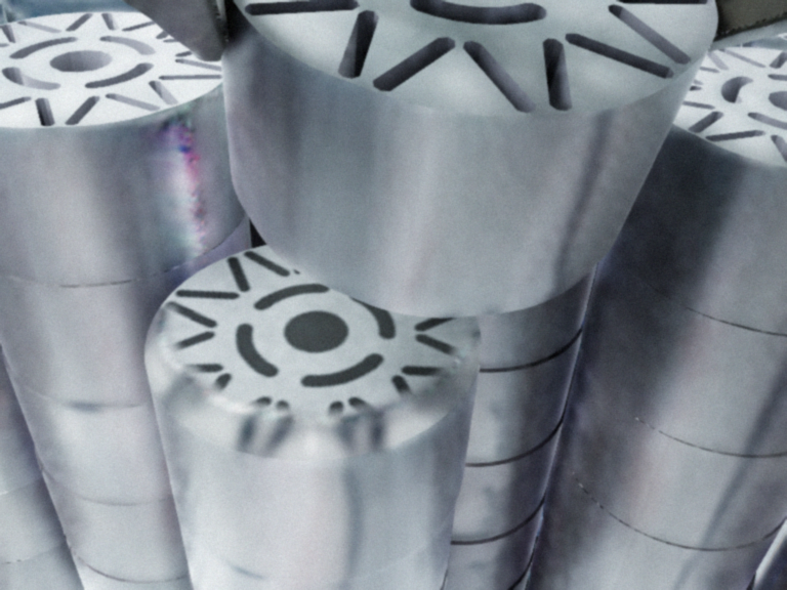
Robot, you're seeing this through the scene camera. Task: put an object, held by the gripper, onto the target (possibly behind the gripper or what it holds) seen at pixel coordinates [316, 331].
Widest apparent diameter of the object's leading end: 395 px
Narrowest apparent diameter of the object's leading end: 267 px
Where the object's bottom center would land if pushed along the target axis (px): (417, 333)
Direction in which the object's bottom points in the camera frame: [-0.10, 0.61, 0.78]
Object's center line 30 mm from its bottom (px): (456, 18)

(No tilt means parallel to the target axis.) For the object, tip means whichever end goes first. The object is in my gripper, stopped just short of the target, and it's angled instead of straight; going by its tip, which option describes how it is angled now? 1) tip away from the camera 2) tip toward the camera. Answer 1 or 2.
1

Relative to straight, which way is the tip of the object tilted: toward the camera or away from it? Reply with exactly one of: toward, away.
away
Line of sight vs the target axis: 49 deg
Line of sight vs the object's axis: 49 deg

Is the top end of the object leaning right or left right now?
Right

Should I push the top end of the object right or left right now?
Left
